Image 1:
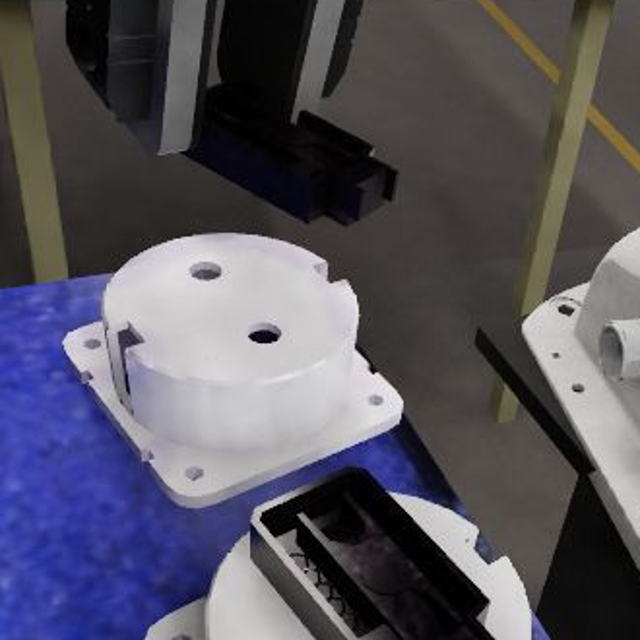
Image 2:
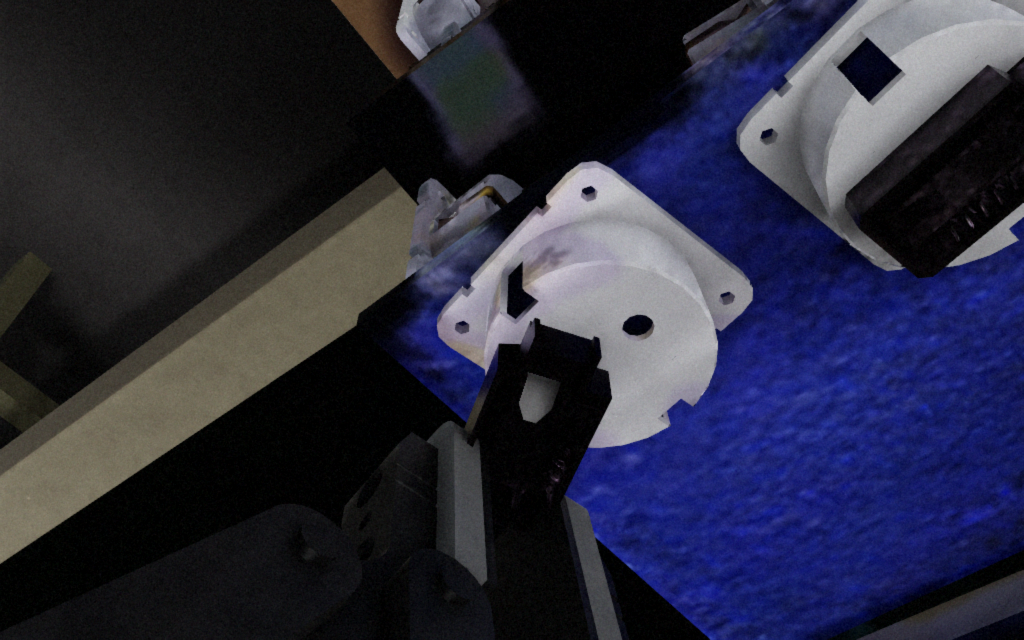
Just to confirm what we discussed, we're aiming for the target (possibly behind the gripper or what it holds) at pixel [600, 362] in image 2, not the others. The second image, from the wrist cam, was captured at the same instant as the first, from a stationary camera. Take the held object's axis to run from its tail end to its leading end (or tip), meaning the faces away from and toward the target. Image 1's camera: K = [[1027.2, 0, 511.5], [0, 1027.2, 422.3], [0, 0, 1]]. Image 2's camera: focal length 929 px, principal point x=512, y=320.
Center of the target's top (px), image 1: x=233, y=301
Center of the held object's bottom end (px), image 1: x=281, y=172
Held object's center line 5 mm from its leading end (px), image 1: x=284, y=145
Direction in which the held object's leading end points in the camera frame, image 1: [-0.25, 0.72, 0.65]
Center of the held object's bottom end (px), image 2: x=527, y=416
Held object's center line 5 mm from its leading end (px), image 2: x=527, y=435
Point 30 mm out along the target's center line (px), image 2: x=618, y=482
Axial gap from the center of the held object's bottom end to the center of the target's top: 18 mm
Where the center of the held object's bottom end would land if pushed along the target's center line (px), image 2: x=525, y=349
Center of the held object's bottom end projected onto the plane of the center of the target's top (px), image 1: x=278, y=262
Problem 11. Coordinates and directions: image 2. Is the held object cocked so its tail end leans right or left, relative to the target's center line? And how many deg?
1° left
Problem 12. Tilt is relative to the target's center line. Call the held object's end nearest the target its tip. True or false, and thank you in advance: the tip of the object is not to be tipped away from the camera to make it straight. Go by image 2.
True
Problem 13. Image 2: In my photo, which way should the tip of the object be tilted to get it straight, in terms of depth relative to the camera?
Toward the camera
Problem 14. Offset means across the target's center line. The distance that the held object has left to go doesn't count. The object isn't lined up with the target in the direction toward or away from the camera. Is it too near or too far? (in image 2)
Too near
